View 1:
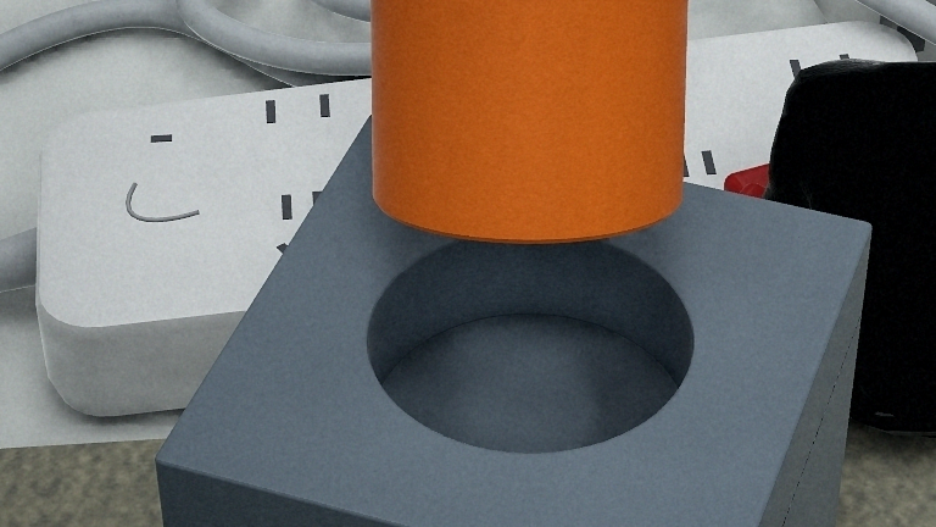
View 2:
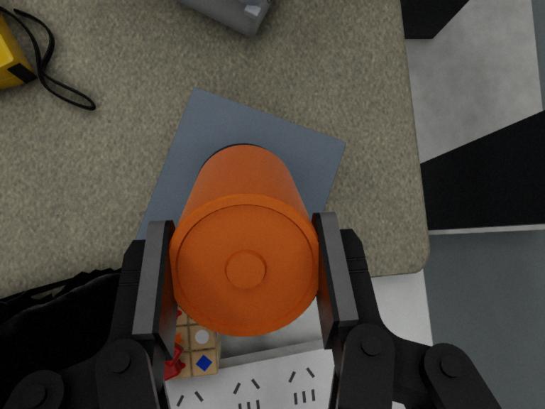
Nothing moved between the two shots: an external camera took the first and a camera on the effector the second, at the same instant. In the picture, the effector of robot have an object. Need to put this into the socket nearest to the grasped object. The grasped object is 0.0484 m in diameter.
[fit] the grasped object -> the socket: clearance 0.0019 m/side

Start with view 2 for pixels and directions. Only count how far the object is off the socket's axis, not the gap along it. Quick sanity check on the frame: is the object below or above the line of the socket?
Below
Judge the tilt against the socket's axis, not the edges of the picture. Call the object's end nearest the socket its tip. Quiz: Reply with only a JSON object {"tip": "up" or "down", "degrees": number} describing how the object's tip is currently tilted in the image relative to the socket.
{"tip": "up", "degrees": 23}
